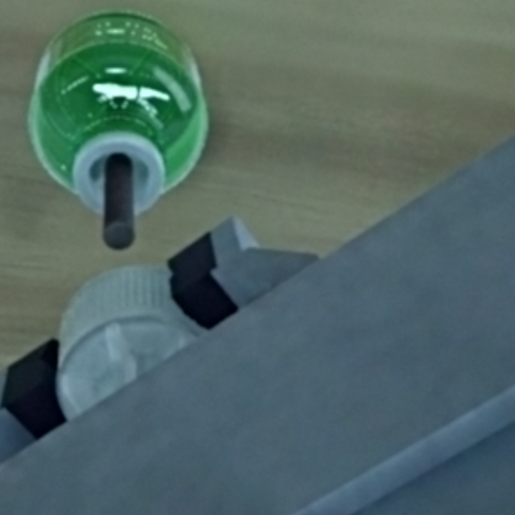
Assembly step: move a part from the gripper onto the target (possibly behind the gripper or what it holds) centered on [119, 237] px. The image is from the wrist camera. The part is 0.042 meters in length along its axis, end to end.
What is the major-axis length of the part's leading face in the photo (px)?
156
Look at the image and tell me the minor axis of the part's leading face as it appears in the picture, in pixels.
134
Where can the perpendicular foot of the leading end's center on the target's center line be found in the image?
(118, 321)
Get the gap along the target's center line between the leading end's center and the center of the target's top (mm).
27.5
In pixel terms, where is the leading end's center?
(139, 333)
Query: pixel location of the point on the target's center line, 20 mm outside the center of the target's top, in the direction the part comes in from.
(118, 296)
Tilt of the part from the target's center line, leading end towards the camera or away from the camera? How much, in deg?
9° away
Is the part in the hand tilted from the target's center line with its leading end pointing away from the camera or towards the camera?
away
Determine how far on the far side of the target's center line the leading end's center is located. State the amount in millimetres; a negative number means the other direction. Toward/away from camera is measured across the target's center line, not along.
2.9
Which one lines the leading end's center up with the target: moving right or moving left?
left
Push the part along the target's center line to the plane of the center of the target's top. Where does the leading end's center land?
(136, 249)
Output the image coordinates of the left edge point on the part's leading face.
(60, 335)
